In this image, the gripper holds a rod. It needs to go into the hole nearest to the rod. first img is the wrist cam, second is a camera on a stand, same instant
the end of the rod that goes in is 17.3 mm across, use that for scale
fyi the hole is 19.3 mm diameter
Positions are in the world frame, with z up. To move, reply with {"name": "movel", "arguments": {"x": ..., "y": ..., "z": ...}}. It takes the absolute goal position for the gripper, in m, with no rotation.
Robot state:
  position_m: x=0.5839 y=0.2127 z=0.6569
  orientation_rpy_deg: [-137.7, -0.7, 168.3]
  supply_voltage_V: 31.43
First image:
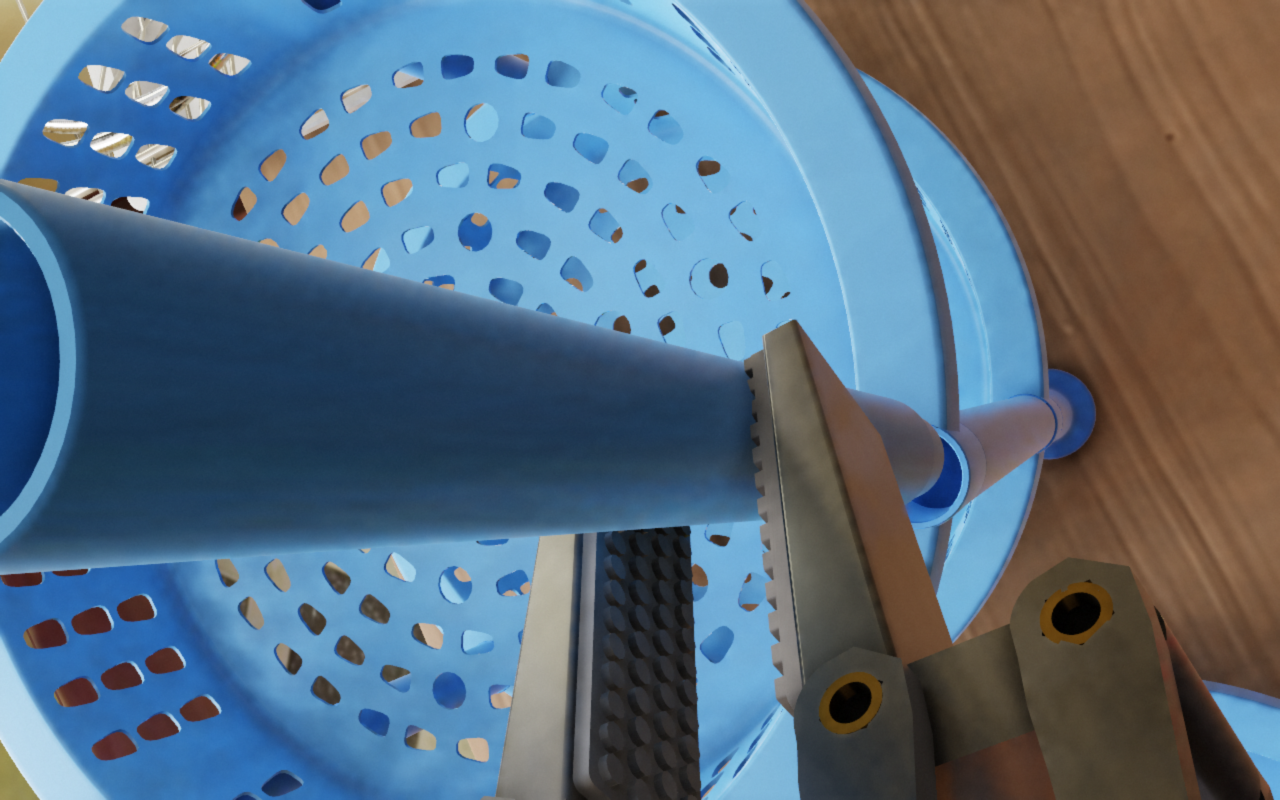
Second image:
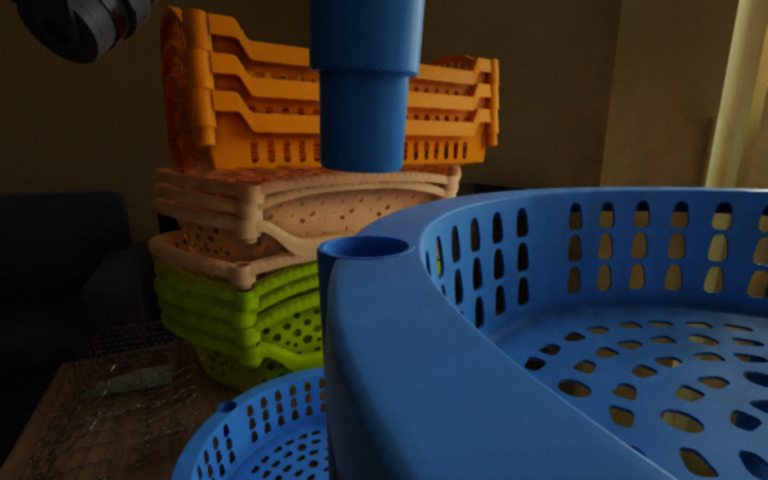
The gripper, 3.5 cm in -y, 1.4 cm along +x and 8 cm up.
{"name": "movel", "arguments": {"x": 0.5979, "y": 0.1777, "z": 0.7369}}
